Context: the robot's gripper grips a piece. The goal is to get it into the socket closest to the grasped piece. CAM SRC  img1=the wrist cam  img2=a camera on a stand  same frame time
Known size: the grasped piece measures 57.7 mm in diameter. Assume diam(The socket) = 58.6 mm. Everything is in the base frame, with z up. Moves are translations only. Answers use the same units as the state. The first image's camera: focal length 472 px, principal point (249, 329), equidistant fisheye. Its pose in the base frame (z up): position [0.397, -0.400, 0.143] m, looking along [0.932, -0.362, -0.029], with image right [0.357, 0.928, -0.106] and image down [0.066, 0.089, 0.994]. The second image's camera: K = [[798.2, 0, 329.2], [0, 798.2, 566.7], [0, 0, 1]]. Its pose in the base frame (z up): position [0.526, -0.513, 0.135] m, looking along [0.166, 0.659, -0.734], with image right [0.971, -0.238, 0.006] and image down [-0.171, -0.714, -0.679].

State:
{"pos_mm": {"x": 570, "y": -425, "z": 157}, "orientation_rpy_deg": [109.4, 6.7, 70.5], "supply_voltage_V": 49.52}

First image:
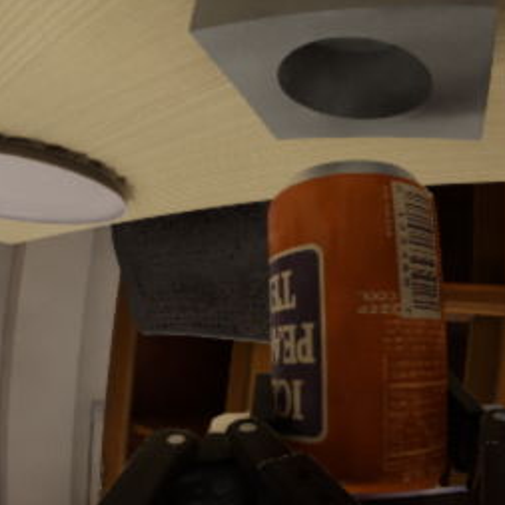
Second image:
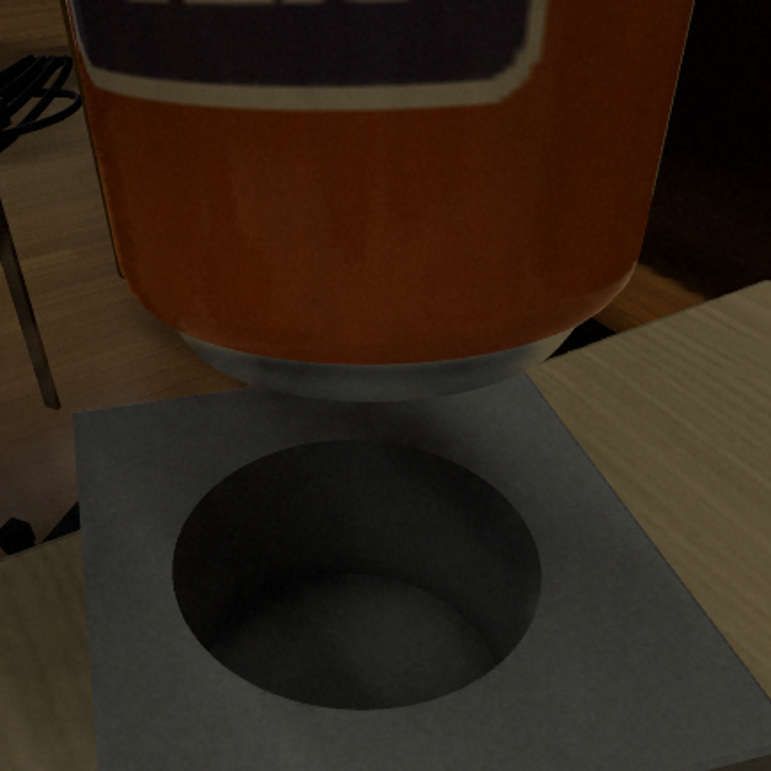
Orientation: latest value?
[109.4, 6.7, 70.5]

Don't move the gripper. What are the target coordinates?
{"x": 570, "y": -425, "z": 157}
